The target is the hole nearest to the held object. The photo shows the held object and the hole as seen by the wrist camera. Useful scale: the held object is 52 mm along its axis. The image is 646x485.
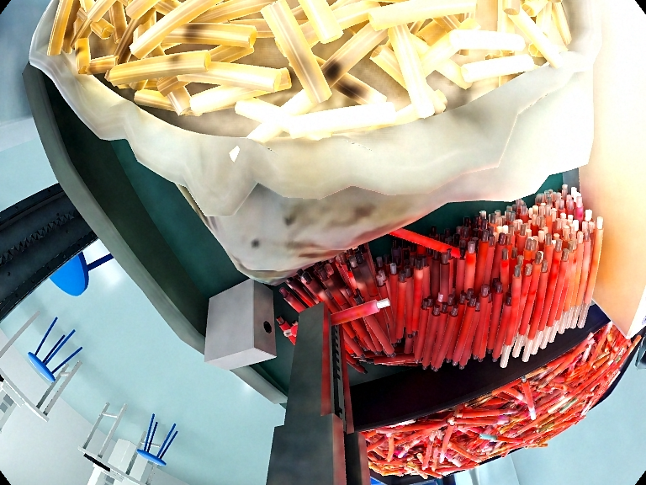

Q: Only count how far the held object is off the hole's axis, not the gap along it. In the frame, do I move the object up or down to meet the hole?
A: up

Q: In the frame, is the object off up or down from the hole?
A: down

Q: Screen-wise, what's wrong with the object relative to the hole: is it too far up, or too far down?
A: It's too far down on the screen.

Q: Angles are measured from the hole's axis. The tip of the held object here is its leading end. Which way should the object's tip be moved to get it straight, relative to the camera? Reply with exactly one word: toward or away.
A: toward

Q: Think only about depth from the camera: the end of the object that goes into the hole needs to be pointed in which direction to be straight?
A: Toward the camera

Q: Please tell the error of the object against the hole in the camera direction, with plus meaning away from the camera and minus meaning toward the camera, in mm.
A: -5 mm

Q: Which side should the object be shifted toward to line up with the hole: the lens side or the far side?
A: the far side

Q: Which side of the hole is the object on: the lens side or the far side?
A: the lens side

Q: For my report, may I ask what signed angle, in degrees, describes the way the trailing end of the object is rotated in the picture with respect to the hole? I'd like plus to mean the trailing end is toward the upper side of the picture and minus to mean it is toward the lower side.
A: -3°
